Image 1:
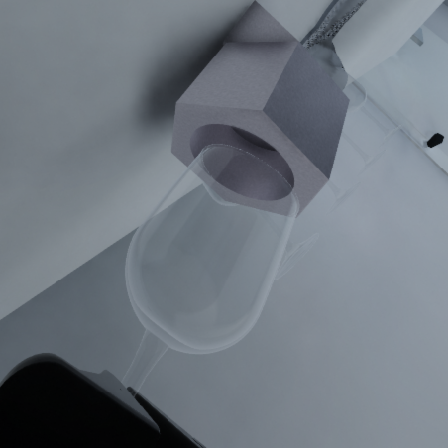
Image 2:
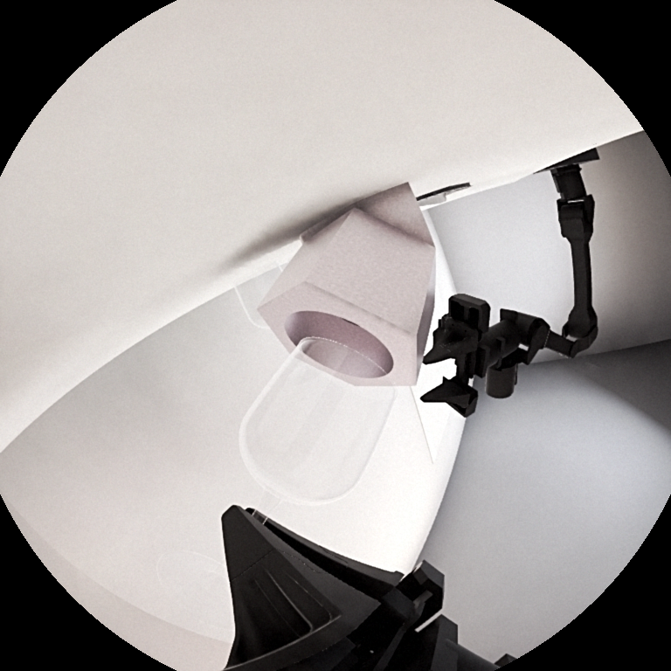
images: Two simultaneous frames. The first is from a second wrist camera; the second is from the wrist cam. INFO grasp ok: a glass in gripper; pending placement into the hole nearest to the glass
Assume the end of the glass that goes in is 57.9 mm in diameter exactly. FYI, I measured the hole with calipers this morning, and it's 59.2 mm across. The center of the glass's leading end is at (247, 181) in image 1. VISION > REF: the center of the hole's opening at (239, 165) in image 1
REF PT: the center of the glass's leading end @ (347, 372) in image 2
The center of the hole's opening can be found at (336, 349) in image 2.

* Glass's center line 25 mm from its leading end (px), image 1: (220, 228)
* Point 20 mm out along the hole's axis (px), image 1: (222, 198)
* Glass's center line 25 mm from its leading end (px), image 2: (321, 416)
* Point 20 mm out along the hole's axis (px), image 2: (320, 384)
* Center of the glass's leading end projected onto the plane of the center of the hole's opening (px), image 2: (353, 356)
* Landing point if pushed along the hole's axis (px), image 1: (254, 166)
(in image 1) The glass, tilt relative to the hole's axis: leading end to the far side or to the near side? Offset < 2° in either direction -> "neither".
Near side
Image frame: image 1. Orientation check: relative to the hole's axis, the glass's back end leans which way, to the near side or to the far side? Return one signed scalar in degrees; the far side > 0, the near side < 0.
+5
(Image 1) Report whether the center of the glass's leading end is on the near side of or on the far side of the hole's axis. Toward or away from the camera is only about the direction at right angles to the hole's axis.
Near side
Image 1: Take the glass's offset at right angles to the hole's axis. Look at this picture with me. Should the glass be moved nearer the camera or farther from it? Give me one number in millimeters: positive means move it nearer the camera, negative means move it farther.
-5.6 mm
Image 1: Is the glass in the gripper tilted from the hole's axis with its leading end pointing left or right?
Right
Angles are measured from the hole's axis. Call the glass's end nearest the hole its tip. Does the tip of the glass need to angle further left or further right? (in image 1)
Further left
